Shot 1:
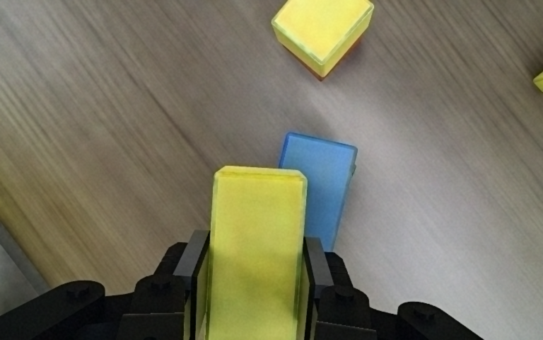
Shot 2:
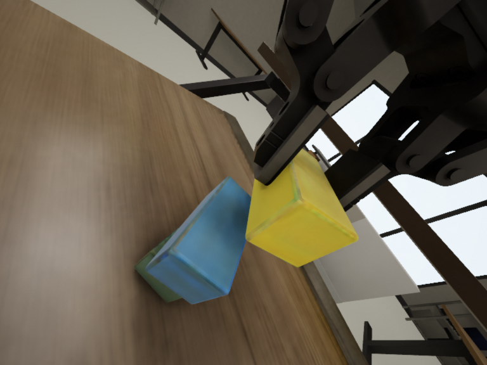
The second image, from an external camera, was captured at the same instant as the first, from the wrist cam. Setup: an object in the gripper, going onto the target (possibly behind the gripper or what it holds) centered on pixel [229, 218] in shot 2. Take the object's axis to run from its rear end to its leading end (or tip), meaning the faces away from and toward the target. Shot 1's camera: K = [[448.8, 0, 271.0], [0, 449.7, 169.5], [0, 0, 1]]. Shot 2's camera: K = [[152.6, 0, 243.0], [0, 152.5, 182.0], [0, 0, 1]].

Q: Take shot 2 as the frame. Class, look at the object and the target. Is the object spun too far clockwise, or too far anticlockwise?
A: anticlockwise
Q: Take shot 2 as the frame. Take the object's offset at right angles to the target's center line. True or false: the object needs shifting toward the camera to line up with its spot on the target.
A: True
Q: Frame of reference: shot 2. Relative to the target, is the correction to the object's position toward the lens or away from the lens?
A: Toward the lens
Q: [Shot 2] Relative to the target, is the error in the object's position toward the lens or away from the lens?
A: Away from the lens
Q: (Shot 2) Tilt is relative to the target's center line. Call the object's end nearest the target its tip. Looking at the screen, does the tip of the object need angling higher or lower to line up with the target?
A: Higher
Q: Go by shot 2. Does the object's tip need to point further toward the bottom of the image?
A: No
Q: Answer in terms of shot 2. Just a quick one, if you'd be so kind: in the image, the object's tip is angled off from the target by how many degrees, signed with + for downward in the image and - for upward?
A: +7°
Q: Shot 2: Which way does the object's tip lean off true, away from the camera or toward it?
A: Away
